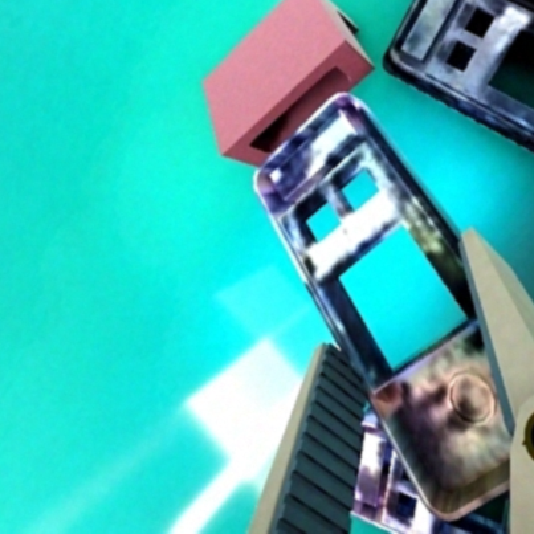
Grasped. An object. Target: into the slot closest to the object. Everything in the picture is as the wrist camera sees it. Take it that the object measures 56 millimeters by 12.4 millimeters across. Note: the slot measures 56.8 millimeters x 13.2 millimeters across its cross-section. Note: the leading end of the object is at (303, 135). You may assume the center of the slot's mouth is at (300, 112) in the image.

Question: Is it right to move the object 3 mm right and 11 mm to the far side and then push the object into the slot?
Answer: Not yet. Tilt the object's back end 8° left and 10° to the near side, pivoting on its leading end. Then make that move, and push it straight in.
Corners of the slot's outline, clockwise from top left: (247, 145), (334, 65), (352, 79), (270, 153)
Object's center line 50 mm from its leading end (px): (368, 237)
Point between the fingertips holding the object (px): (409, 304)
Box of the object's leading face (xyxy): [252, 90, 354, 174]
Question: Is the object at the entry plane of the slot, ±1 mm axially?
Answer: No
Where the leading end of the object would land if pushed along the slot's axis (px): (287, 98)
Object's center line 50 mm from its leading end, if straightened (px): (348, 240)
